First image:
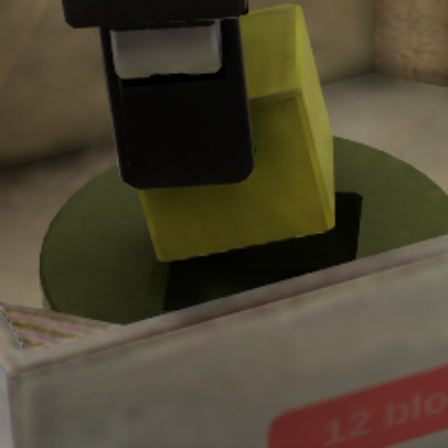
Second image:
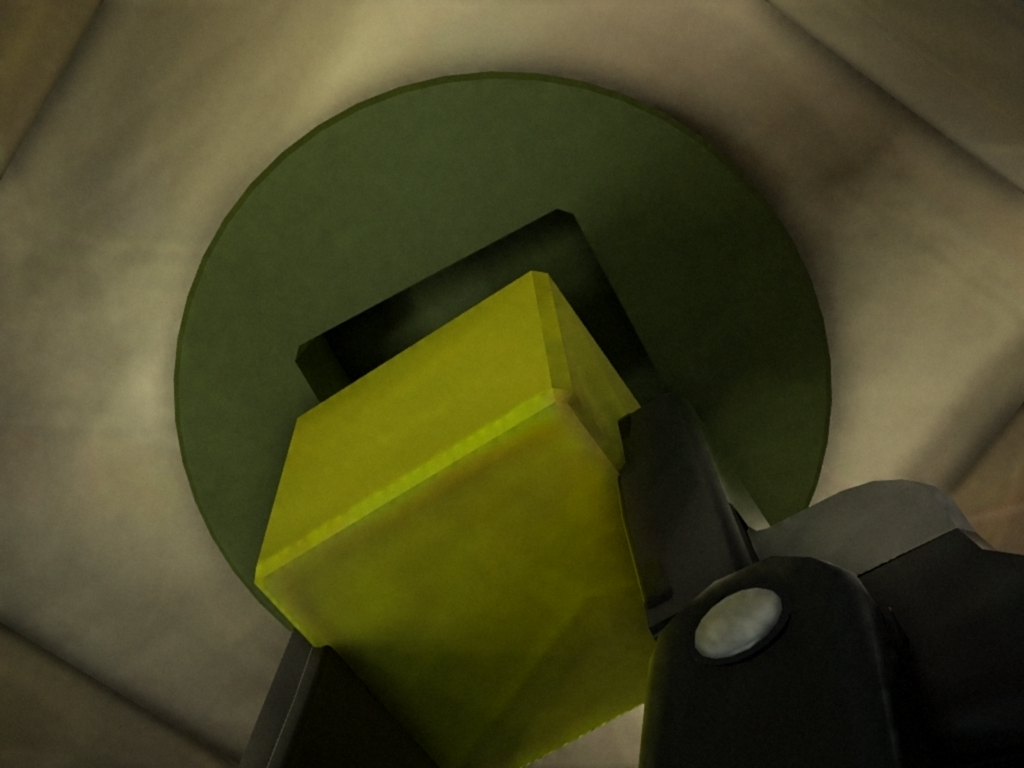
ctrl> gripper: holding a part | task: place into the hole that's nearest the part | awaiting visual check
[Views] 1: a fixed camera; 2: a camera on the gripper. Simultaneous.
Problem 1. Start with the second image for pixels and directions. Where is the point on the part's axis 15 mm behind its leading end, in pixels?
[502, 531]

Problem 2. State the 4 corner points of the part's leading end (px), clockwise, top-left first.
[289, 420], [542, 259], [695, 483], [457, 619]

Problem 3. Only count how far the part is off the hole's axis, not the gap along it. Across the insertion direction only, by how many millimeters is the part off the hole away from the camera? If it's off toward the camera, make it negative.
+1.6 mm

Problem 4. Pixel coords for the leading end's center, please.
[496, 452]

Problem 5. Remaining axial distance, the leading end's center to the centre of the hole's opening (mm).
9.6 mm

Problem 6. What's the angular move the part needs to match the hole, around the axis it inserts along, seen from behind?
5 degrees clockwise

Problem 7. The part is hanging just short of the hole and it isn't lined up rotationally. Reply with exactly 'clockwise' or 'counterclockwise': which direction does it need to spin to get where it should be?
clockwise

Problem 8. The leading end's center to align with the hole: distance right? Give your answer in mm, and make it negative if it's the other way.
0.3

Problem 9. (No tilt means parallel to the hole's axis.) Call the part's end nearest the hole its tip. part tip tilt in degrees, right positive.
-4

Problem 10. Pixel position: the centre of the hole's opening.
[501, 412]

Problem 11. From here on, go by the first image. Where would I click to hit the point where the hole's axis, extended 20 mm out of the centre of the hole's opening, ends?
[252, 154]

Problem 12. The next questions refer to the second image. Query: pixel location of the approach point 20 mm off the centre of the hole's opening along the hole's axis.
[498, 469]

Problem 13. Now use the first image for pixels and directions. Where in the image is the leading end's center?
[247, 200]

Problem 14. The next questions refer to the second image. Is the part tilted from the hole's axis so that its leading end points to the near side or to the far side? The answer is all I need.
near side

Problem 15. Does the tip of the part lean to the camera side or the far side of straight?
It leans to the camera side, by 11°.

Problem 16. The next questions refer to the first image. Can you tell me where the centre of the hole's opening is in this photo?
[256, 250]

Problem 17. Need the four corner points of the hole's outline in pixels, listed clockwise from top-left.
[166, 187], [363, 192], [350, 315], [143, 310]

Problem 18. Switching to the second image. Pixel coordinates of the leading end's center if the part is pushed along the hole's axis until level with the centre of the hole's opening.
[498, 426]

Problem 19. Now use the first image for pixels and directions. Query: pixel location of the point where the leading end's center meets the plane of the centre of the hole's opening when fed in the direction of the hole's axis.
[249, 246]
